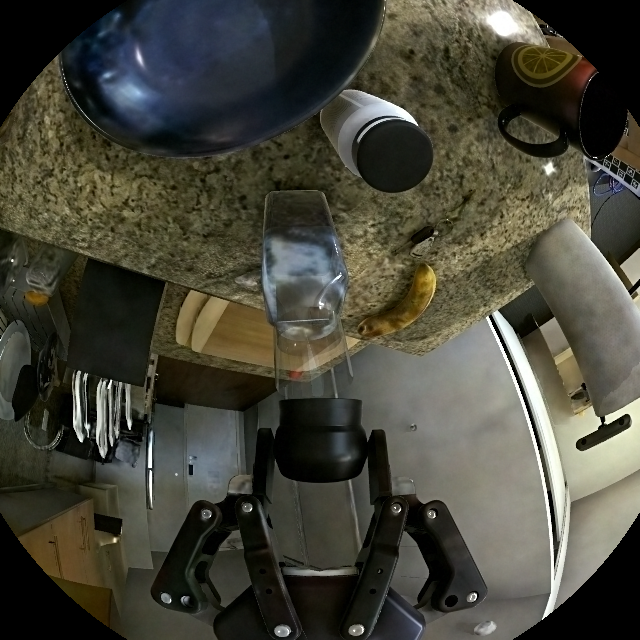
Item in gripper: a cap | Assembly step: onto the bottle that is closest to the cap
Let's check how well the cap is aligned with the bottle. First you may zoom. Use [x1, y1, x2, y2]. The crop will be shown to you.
[180, 310, 370, 500]
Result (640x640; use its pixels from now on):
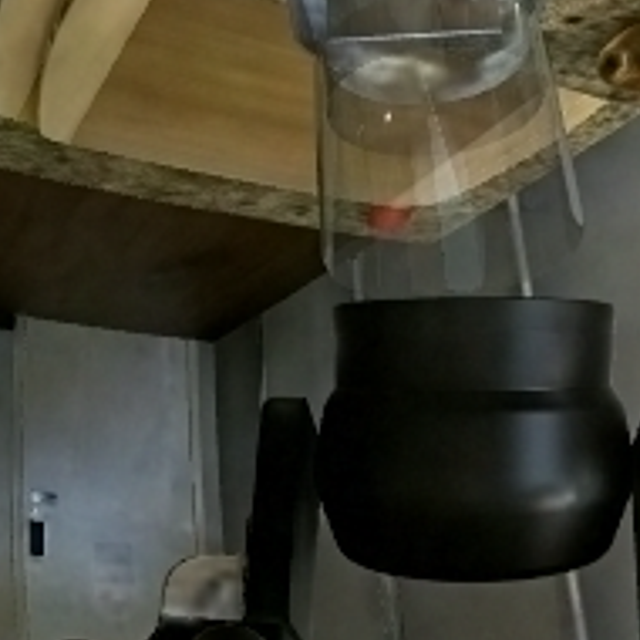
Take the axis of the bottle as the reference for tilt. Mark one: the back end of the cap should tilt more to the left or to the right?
right
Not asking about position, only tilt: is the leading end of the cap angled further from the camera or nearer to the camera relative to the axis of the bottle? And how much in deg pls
11° nearer
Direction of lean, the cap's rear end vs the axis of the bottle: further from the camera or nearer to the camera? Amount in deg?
11° further
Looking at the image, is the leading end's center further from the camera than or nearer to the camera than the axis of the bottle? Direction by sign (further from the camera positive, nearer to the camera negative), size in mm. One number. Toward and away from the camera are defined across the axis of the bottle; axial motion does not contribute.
4
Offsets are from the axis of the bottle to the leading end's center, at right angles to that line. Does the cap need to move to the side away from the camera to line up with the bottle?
No
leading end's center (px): [473, 309]
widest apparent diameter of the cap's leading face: 283 px
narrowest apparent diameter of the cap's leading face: 23 px
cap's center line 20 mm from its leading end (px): [474, 427]
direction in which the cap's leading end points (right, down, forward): [0.00, -0.92, 0.39]
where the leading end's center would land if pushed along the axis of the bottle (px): [467, 267]
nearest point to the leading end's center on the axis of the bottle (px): [461, 304]
